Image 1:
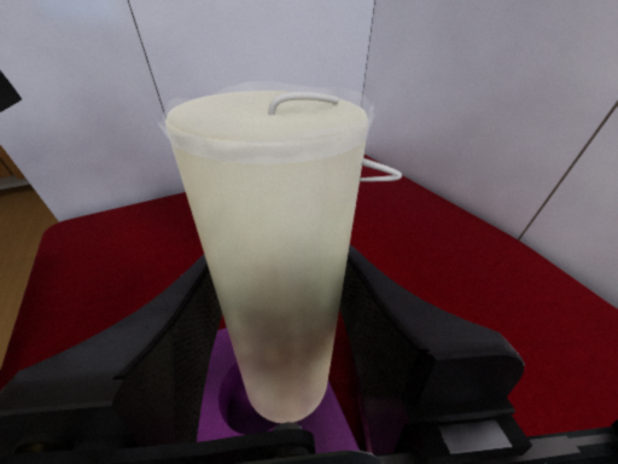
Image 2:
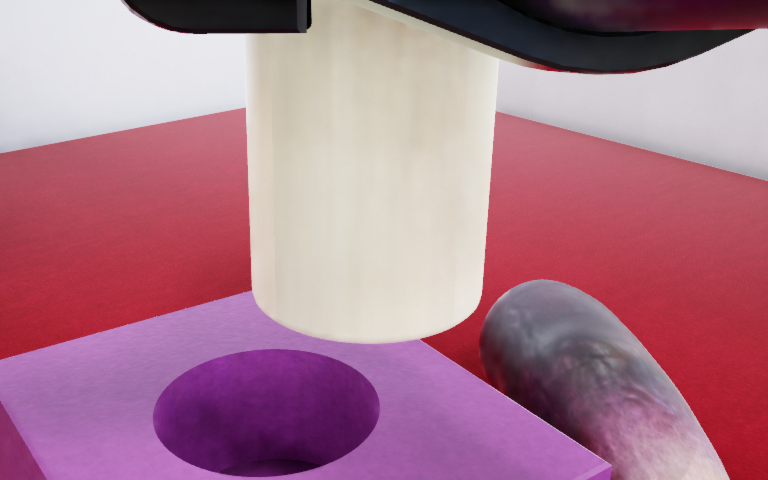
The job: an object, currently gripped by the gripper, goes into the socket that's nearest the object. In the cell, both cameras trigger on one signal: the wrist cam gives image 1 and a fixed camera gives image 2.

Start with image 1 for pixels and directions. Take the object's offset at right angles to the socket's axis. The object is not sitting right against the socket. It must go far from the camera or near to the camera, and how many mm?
Far from the camera, by 8.5 mm.

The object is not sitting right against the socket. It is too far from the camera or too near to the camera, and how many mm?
Too near to the camera, by 8.5 mm.

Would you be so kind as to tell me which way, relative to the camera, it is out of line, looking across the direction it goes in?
Toward the camera

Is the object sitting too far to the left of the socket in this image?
No

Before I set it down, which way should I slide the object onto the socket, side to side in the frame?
Left
